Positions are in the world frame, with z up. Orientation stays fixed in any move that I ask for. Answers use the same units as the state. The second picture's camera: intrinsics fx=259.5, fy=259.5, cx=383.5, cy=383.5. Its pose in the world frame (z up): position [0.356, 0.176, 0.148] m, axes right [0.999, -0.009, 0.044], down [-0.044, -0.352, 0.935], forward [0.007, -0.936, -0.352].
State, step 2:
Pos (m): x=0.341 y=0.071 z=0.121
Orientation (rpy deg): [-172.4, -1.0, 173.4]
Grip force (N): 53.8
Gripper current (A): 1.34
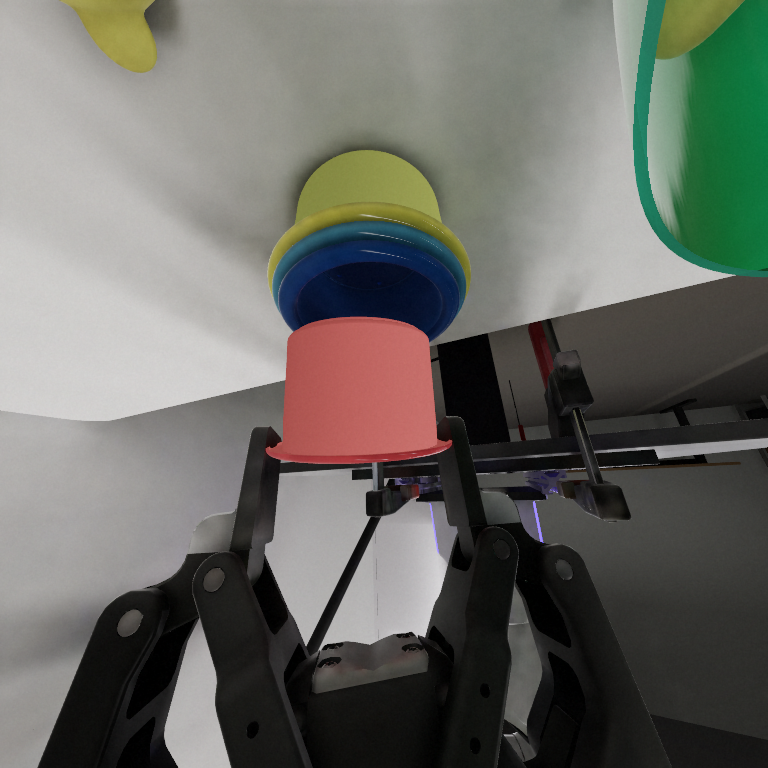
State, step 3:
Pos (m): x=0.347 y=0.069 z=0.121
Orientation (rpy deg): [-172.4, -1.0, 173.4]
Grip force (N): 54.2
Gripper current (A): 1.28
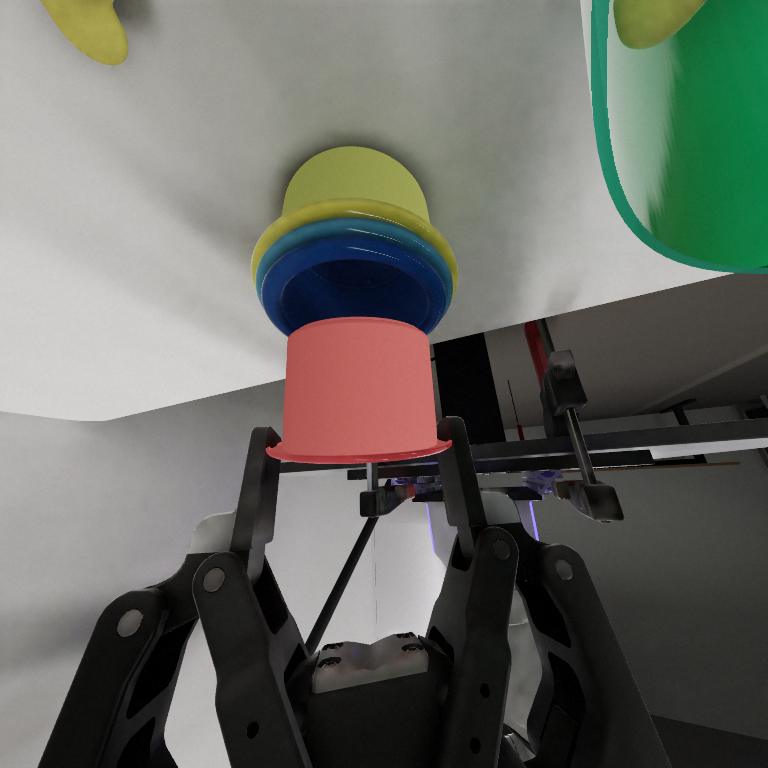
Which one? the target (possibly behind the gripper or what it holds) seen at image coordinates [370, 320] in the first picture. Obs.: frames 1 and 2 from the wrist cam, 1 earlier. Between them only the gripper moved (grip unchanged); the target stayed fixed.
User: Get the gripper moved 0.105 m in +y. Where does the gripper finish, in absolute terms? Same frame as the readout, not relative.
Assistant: x=0.347 y=0.174 z=0.121
